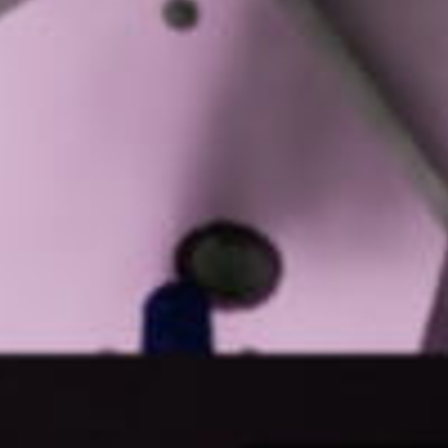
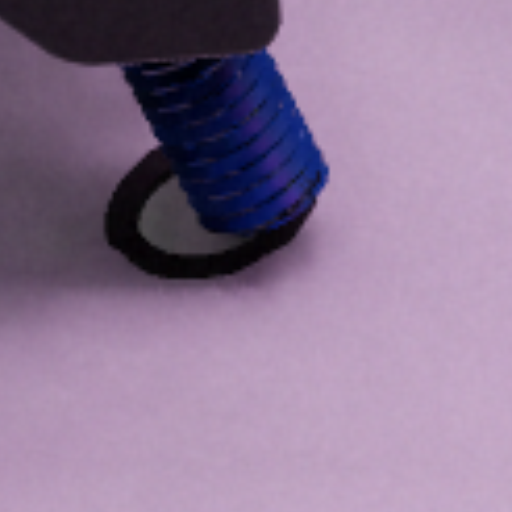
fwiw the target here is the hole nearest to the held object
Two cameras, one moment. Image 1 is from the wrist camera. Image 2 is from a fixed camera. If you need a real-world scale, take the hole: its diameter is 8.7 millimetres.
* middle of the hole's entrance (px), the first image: [228, 267]
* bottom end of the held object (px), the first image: [177, 312]
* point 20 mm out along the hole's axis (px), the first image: [205, 391]
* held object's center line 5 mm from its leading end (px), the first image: [177, 335]
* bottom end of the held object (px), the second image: [265, 197]
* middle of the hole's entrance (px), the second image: [211, 203]
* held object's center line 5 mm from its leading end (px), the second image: [229, 127]
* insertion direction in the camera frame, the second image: [0.23, 0.77, 0.59]
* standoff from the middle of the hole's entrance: 4.0 mm
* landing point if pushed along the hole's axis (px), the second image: [280, 250]
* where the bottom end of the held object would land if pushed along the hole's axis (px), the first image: [182, 289]

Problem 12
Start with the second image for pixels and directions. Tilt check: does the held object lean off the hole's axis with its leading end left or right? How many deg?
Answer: 9.7 degrees right

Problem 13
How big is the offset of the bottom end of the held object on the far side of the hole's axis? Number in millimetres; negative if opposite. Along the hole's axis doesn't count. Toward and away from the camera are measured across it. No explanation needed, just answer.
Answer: -5.6

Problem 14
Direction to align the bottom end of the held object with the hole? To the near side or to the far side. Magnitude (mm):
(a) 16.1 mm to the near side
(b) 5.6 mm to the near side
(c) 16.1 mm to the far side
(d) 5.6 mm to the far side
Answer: d

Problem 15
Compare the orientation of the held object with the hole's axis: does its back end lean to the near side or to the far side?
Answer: far side

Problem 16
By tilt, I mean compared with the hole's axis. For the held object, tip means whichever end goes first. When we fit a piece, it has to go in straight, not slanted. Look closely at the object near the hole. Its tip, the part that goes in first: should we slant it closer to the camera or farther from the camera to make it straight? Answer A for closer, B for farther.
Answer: B

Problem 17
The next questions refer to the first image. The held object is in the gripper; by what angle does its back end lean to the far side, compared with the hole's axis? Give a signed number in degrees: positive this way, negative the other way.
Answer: -12.1

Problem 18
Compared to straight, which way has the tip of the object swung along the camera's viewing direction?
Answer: Away from the camera
